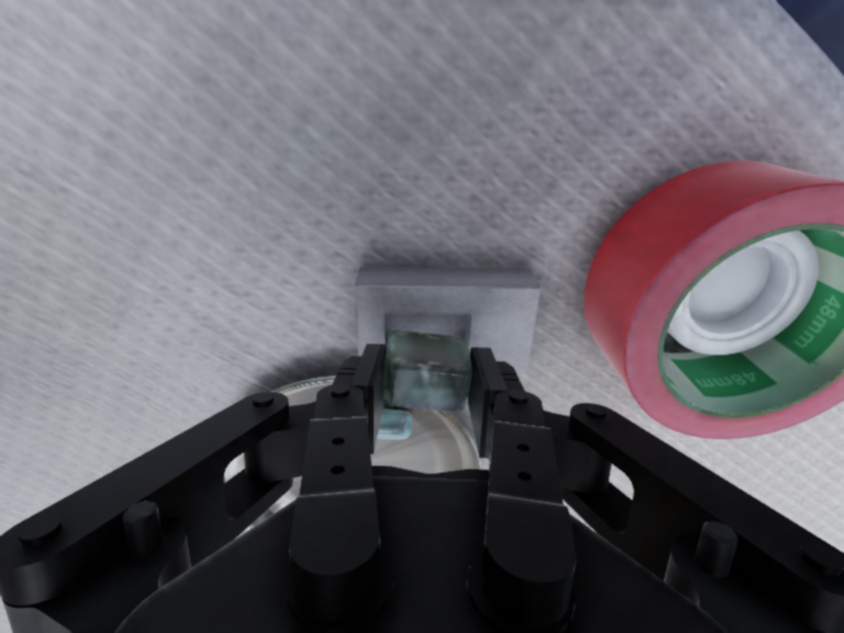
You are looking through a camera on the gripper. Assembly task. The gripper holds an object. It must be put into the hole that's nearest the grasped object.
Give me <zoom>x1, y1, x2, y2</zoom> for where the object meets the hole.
<zoom>310, 260, 500, 450</zoom>
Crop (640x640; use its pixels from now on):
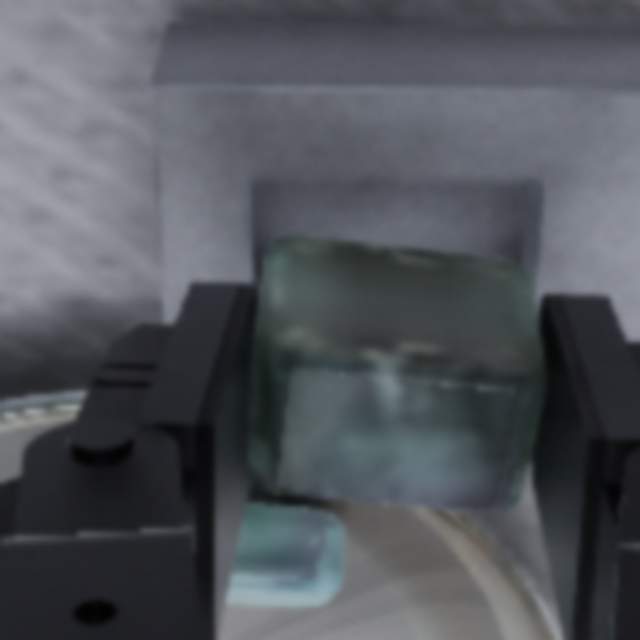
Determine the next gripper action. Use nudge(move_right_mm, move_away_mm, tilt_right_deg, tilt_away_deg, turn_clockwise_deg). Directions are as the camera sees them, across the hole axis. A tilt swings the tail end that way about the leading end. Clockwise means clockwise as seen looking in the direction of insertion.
nudge(0.4, 0.1, 1, 0, -7)
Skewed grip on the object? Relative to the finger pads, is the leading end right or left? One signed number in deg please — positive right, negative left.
-1
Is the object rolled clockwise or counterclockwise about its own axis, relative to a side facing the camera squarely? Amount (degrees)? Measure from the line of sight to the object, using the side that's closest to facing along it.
Clockwise, 9 degrees
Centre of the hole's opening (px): (391, 263)
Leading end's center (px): (390, 308)
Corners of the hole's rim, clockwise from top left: (241, 175), (545, 178), (532, 345), (246, 343)
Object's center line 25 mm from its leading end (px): (393, 440)
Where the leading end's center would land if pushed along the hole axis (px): (388, 262)
